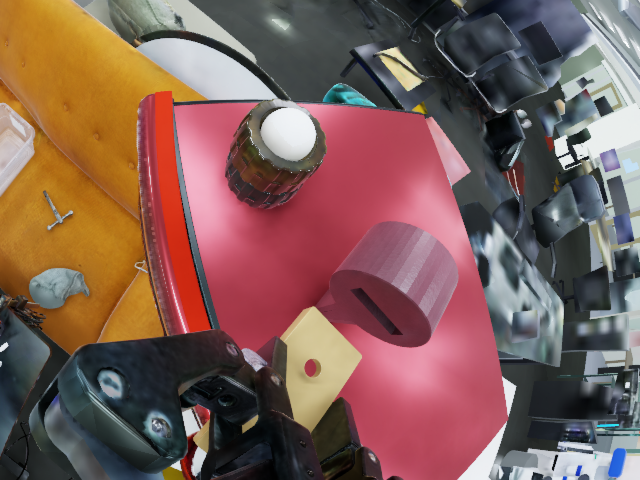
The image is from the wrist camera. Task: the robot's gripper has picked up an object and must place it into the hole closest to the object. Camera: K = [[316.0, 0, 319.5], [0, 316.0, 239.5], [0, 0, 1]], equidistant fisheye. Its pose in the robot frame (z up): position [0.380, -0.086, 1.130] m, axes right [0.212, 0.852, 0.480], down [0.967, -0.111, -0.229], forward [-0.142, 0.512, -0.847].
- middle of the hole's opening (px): [377, 312]
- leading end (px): [334, 332]
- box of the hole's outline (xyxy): [349, 287, 403, 334]
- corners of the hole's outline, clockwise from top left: [349, 289], [361, 287], [403, 334], [391, 334]
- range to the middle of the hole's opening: 18.8 cm
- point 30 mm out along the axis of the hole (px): [349, 353]
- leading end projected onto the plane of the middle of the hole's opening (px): [362, 294]
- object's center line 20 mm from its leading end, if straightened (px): [311, 362]
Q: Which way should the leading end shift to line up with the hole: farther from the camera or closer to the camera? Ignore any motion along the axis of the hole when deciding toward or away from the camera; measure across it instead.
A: farther
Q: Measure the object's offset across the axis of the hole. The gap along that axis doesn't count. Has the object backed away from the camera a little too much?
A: No
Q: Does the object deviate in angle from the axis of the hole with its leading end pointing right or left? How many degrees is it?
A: 1° left
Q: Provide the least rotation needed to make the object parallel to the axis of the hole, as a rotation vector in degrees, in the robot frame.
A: [6, 4, 2]
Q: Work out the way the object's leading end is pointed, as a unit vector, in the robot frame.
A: [-0.53, 0.84, -0.12]
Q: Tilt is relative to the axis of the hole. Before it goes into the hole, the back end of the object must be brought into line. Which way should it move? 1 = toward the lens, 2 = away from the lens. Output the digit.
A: 2
